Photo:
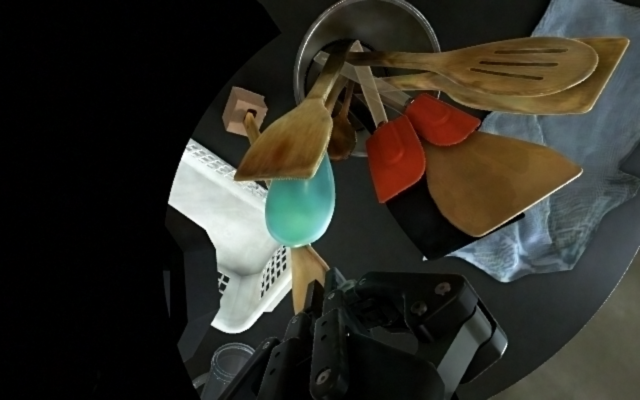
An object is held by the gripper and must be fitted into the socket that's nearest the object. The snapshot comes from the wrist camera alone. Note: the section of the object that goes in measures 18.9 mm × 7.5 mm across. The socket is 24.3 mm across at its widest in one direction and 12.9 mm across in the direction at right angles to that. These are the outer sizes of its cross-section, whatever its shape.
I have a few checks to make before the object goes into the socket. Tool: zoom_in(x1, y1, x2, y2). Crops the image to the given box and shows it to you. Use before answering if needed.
zoom_in(200, 60, 300, 160)
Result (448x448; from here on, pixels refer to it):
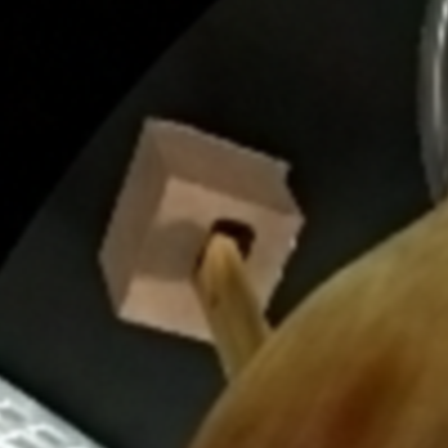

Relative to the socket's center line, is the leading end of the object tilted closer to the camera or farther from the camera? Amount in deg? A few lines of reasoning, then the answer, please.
If it were straight, the object would be seen about 31° from end-on
It's seen about 32° from end-on
Its back end leans 32 - 31 = 1° farther from the camera, so its leading end points closer to the camera
Answer: Closer, 1°

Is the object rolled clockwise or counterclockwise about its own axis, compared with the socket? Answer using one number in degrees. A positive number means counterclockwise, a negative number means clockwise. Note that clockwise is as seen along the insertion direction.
1

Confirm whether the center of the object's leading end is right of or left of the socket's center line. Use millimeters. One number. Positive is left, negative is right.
2.9

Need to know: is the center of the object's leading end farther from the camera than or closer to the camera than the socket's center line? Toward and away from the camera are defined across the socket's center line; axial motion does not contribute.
Closer

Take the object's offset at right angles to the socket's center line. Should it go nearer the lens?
No
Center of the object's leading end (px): (212, 261)
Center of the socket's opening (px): (222, 258)
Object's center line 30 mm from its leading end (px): (235, 321)
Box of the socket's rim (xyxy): [190, 218, 254, 296]
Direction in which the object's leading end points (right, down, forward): [-0.35, -0.70, 0.62]
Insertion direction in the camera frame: [-0.36, -0.68, 0.64]
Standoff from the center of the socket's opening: 4.2 mm
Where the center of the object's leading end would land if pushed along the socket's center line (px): (209, 254)
